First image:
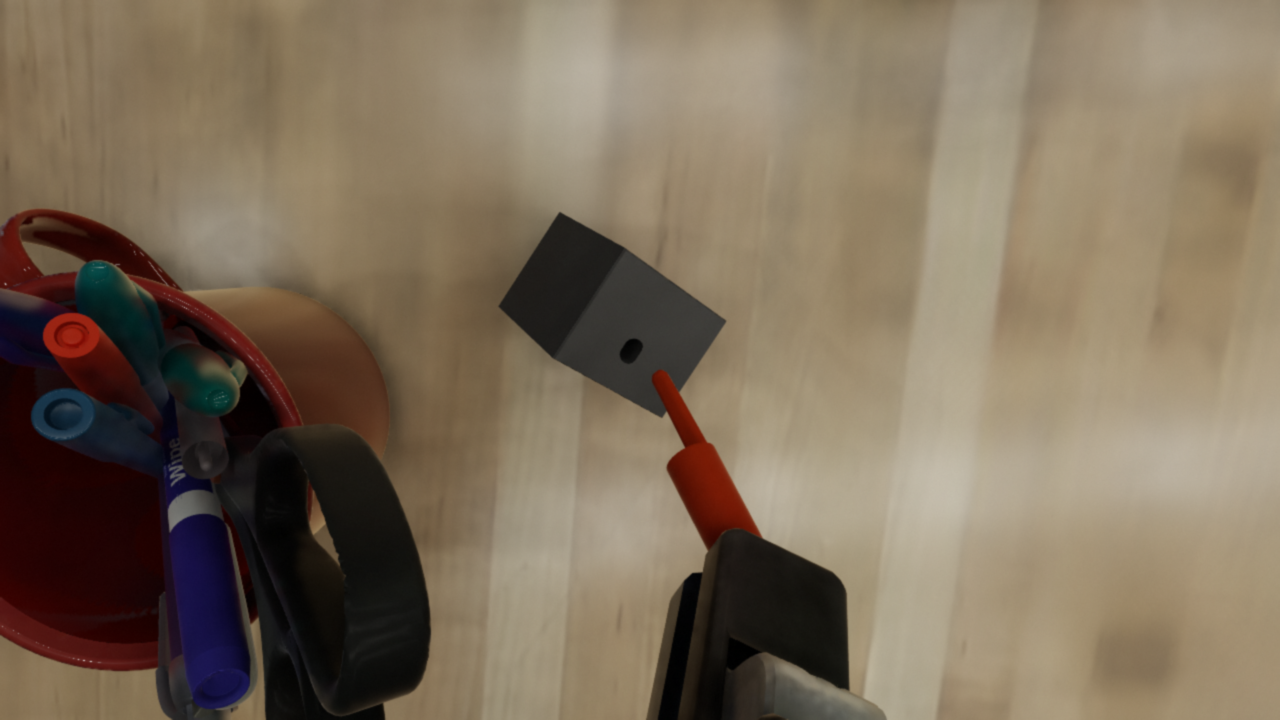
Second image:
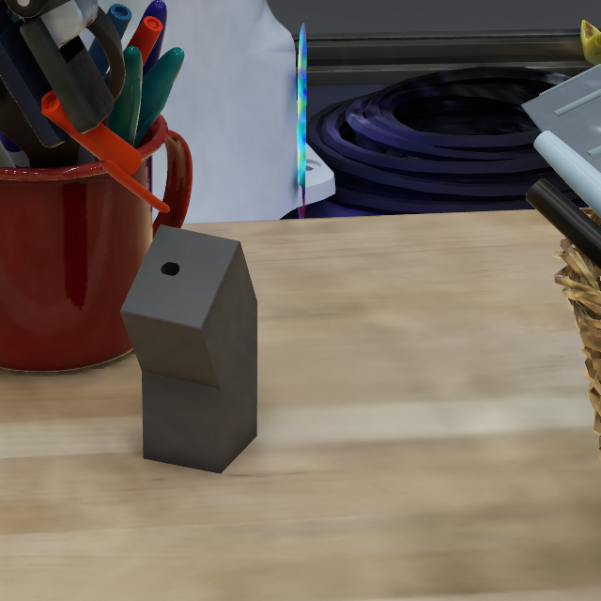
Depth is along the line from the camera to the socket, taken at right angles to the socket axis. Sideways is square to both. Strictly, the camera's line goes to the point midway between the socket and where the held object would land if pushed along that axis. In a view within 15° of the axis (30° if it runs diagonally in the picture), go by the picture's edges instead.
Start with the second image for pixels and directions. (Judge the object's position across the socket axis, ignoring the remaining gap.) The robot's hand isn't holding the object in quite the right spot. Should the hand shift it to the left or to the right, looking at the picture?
It should shift it to the left.
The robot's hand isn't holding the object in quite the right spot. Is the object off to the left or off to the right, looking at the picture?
It's off to the right.
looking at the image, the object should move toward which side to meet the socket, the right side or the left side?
the left side
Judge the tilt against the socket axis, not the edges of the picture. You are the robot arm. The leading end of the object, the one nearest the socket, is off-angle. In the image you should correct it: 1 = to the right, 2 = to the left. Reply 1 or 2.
2
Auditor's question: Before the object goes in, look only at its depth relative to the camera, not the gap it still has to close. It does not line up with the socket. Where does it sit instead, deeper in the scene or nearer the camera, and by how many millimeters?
Deeper in the scene, 6 mm
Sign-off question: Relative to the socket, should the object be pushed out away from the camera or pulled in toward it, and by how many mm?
In toward the camera, 6 mm
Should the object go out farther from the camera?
No
